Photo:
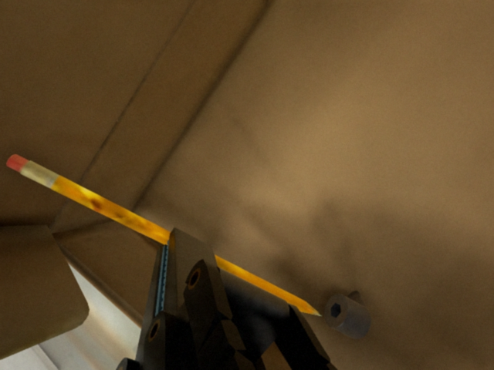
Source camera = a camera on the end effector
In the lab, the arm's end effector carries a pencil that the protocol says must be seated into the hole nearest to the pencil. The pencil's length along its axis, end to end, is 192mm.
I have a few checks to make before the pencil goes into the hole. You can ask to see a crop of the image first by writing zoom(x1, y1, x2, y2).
zoom(290, 260, 390, 360)
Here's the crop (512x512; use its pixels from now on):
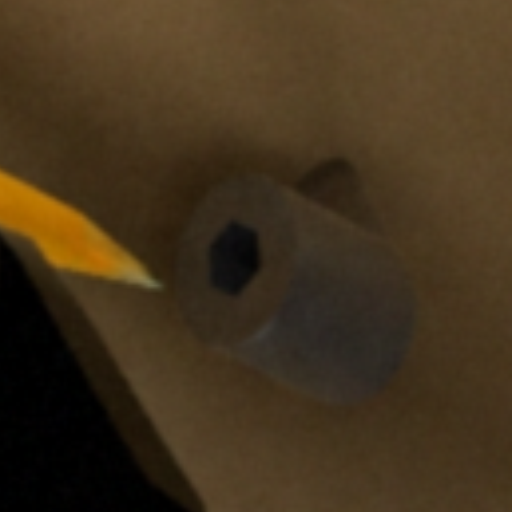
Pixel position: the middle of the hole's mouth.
(233, 258)
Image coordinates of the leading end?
(163, 286)
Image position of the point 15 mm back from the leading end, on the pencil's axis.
(81, 245)
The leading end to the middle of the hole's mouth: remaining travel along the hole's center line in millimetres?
4.9 mm
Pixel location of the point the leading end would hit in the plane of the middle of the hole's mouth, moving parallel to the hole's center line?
(192, 301)
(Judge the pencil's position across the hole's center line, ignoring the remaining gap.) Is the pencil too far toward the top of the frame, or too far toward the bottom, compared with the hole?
Too far toward the bottom
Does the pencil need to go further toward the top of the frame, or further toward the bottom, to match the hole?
Further toward the top
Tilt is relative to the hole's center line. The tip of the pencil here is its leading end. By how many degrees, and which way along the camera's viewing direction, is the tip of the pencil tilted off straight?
7° away from the camera
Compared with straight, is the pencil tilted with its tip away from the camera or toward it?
It's tilted with its tip away from the camera.
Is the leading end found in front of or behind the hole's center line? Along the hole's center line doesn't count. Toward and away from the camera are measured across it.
behind
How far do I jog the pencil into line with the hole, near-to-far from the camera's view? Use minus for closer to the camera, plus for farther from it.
-4.4 mm
